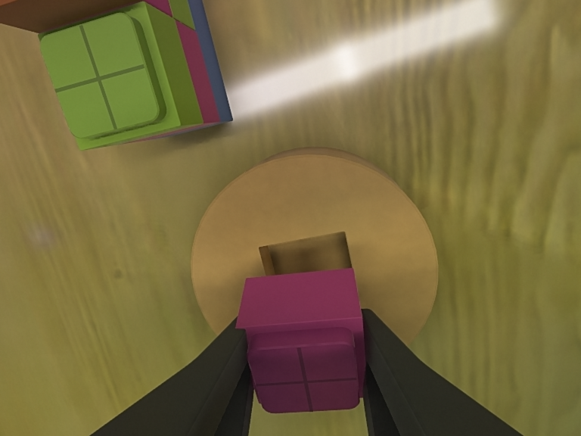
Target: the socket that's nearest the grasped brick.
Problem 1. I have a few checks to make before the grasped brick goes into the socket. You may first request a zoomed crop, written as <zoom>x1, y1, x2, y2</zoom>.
<zoom>180, 160, 430, 410</zoom>
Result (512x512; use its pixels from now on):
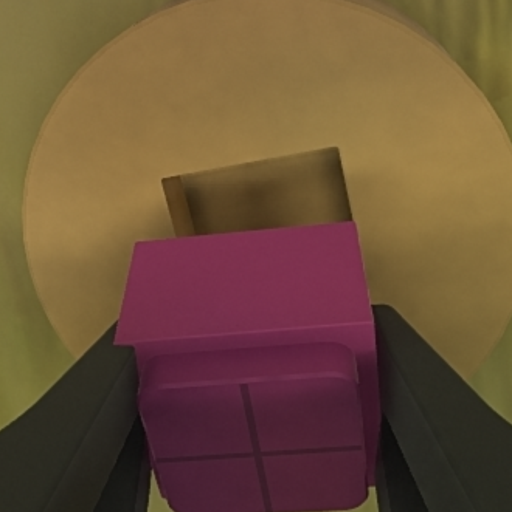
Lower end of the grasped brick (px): (257, 312)
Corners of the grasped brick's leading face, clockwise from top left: (133, 241), (356, 220), (368, 376), (173, 390)
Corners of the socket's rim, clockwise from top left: (160, 178), (338, 145), (371, 309), (202, 334)
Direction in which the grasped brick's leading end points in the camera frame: [0.03, -0.51, 0.86]
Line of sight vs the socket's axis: 25 degrees
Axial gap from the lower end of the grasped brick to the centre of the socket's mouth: 25.1 mm
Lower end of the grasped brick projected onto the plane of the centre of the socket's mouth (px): (267, 242)
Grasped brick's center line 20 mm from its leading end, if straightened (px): (246, 393)

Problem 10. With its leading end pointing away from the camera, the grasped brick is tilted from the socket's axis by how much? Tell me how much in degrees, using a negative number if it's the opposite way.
-14

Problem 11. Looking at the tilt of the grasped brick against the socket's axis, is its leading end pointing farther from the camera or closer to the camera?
Closer

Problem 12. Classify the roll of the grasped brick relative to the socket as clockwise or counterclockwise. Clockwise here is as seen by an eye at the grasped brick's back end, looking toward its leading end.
Clockwise

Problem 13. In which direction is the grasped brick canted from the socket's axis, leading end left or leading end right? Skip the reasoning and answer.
Left

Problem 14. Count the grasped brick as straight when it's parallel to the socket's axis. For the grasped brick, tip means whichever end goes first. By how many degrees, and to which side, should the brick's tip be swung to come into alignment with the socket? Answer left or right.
6 degrees, right

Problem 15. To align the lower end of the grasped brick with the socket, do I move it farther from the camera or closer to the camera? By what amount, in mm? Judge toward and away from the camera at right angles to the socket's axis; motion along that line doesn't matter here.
Farther, 0.4 mm

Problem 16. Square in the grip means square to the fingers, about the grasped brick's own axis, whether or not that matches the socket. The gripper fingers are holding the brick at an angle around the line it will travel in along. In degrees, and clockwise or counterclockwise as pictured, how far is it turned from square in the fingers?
7 degrees, counterclockwise

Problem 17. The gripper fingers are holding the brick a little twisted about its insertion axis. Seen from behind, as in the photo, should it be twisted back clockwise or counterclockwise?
Clockwise
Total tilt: 15 degrees
